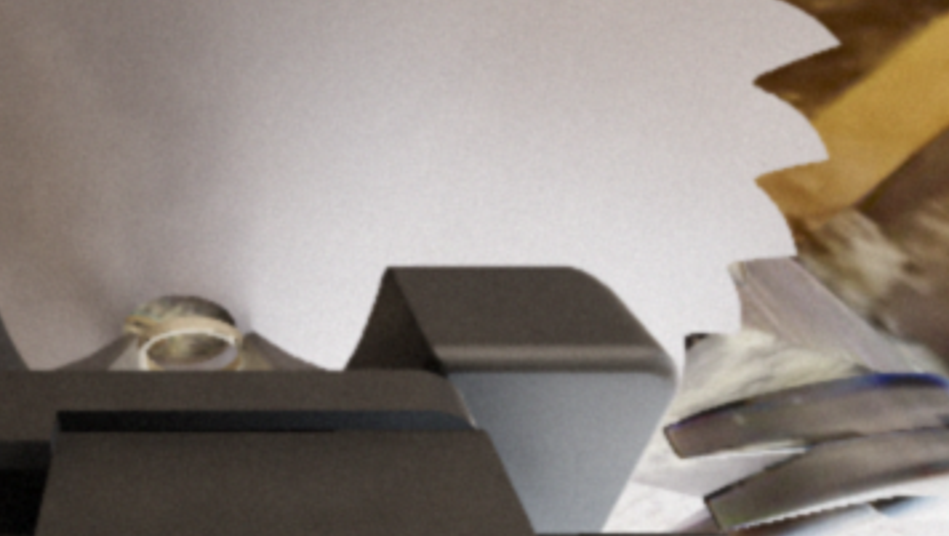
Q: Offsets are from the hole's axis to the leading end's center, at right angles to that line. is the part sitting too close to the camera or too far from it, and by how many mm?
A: too far from the camera, 5 mm
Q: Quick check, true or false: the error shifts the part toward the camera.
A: False
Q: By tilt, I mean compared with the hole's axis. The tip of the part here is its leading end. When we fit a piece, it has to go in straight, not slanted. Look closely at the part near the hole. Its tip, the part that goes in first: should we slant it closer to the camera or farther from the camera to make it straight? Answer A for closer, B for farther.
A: B
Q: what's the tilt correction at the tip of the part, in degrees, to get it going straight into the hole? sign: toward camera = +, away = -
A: -3°
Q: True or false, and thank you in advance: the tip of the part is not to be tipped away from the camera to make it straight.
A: False
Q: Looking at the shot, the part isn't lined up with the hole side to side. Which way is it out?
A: Right
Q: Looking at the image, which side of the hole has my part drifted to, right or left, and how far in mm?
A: Right, 3 mm
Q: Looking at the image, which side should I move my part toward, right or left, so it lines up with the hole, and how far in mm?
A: Left, 3 mm
